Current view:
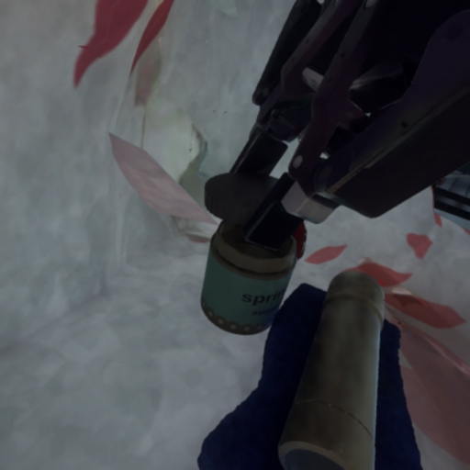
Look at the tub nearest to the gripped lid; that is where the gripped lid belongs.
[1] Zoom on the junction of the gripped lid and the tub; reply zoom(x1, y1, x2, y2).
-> zoom(170, 130, 340, 300)
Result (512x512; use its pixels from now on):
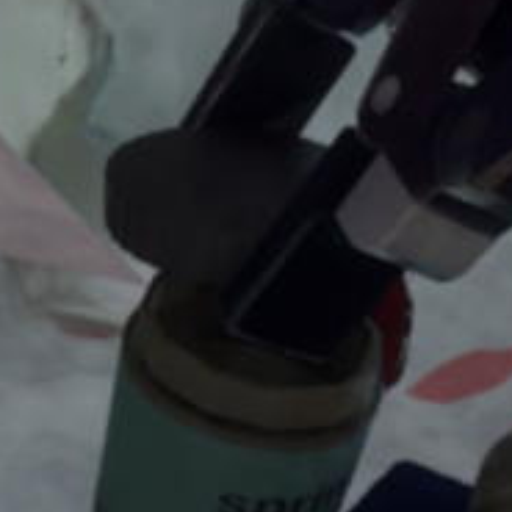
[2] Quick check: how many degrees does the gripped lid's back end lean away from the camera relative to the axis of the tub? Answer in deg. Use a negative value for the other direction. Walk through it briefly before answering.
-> If it were straight, the gripped lid would be seen about 66° from end-on
It's seen about 64° from end-on
Its back end leans 66 - 64 = 2° nearer to the camera, so its leading end points further from the camera
So: -2
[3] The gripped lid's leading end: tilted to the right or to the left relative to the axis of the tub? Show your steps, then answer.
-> Leading end at [235, 221]
10 mm back along its center line: [240, 171]
If it were straight, that would be at [246, 171]
The difference has a component of 6.3 px to the left
At about 5.54 px/mm, that's 6.3 / 5.54 = 1.1 mm
Its back end leans asin(1.1 / 10) = 6° that way, so its leading end points to the right
So: Right
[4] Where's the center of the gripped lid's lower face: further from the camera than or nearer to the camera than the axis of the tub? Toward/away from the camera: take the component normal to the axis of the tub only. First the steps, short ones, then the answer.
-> Leading end at [235, 221], tub at [263, 317]
Gap along the axis ≈ 7.9 mm
Pushed straight on, it lands at [226, 258]
Its miss has a component of 48.6 px further from the camera
Scale that way ≈ 2.58 px/mm
Offset = 48.6 / 2.58 = 18.8 mm
So: Further
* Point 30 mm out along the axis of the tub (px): [307, 153]
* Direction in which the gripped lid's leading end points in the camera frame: [-0.06, 0.84, 0.54]
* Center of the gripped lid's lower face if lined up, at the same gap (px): [273, 277]
